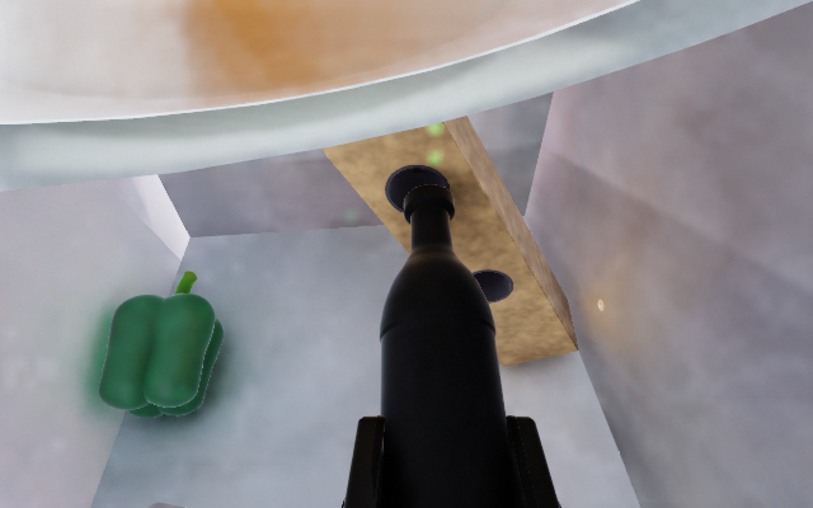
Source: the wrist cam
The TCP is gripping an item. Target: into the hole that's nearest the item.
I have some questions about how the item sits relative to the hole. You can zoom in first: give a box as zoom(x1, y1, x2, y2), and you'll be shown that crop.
zoom(290, 110, 590, 410)
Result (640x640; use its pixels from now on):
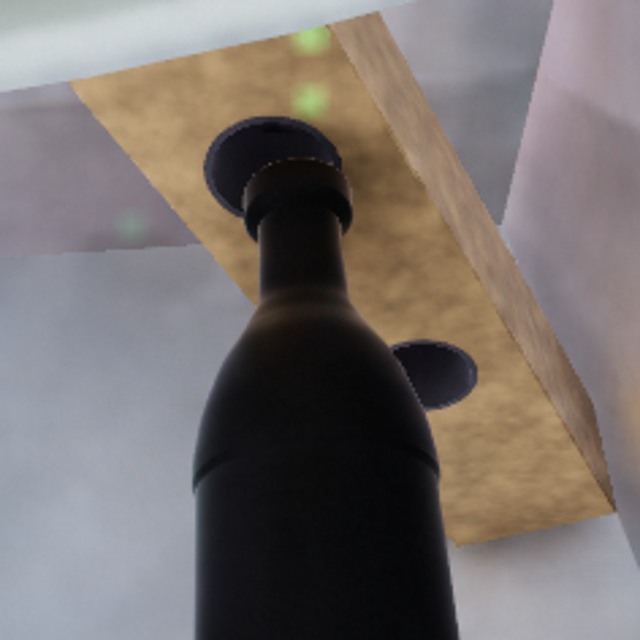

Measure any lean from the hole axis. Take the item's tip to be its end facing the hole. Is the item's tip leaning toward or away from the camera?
It's leaning toward the camera.

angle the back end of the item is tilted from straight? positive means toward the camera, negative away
-9°

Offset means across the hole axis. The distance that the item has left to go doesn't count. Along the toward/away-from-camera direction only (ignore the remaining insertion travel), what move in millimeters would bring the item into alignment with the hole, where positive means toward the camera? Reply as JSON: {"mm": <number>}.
{"mm": -1.2}

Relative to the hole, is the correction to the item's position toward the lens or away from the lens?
Away from the lens

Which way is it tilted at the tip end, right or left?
left
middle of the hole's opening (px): (272, 173)
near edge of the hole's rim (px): (275, 122)
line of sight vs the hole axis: 39°
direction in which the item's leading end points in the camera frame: [-0.02, -0.83, 0.56]
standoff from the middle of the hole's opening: 5.3 mm
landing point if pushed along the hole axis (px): (297, 169)
